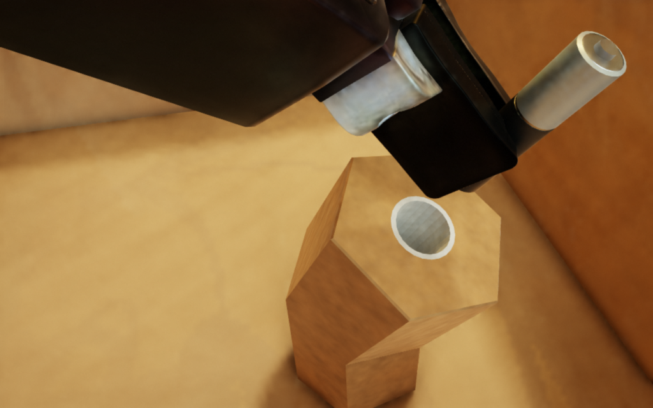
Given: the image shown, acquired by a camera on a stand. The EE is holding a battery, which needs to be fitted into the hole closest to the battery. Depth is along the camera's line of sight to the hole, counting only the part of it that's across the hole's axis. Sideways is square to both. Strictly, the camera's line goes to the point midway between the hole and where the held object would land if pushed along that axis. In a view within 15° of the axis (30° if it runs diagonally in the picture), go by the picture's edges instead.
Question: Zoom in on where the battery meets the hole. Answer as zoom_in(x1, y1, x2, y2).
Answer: zoom_in(300, 0, 610, 310)
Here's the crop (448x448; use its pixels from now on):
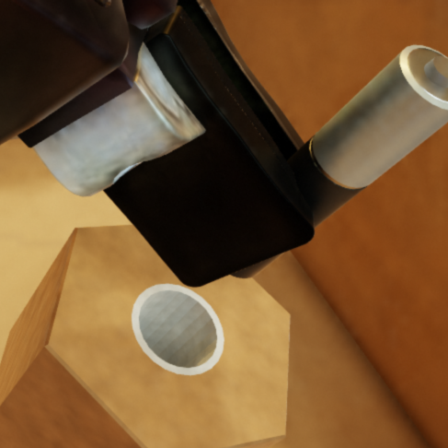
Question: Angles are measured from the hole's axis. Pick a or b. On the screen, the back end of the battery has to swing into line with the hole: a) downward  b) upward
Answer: b
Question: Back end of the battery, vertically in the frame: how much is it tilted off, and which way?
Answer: 3°, down
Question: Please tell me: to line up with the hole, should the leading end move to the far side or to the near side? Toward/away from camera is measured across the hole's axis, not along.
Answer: near side
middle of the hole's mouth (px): (178, 328)
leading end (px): (235, 252)
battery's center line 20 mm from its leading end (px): (313, 183)
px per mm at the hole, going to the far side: 4.2
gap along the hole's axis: 17.7 mm
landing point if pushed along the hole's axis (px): (184, 303)
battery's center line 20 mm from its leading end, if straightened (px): (307, 178)
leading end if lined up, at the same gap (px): (229, 278)
